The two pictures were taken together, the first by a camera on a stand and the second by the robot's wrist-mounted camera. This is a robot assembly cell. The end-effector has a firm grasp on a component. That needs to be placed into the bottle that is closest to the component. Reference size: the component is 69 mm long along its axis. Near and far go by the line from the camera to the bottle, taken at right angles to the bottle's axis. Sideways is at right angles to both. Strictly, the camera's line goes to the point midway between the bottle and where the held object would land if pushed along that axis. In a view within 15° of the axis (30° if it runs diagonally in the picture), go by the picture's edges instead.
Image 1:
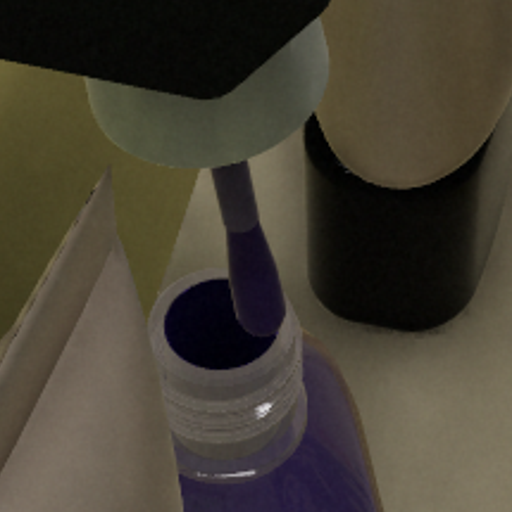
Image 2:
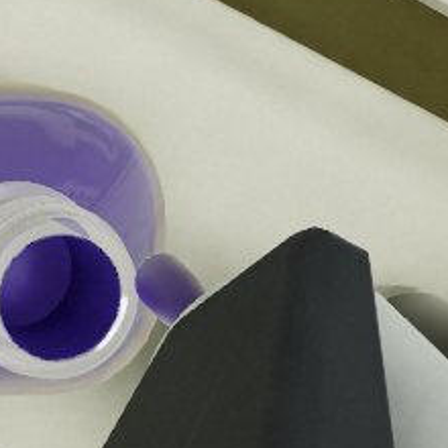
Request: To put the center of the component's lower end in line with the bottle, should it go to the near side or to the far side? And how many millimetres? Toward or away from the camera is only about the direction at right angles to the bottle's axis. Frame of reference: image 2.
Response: 3.2 mm to the near side
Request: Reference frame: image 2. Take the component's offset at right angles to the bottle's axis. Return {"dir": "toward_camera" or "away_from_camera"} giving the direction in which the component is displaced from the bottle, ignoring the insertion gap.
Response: {"dir": "away_from_camera"}
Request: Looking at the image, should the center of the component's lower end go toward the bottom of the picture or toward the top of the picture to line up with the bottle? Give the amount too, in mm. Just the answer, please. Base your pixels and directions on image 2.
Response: 4.8 mm down
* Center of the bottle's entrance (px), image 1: (221, 322)
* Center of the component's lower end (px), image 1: (264, 322)
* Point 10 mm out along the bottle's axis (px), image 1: (217, 245)
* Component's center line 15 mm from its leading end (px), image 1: (236, 197)
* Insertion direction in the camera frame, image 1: [-0.03, 0.72, 0.70]
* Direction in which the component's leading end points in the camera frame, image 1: [0.09, 0.73, 0.67]
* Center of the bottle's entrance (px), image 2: (60, 298)
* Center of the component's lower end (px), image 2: (156, 274)
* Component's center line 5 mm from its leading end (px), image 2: (175, 295)
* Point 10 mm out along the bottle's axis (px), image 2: (101, 324)
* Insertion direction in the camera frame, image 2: [-0.31, -0.09, 0.95]
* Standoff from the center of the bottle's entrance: 6.0 mm
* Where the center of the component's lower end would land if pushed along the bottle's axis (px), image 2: (130, 261)
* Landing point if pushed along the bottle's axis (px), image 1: (265, 367)
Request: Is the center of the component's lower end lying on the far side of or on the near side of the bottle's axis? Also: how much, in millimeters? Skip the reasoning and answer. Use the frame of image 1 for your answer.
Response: 4.7 mm to the near side
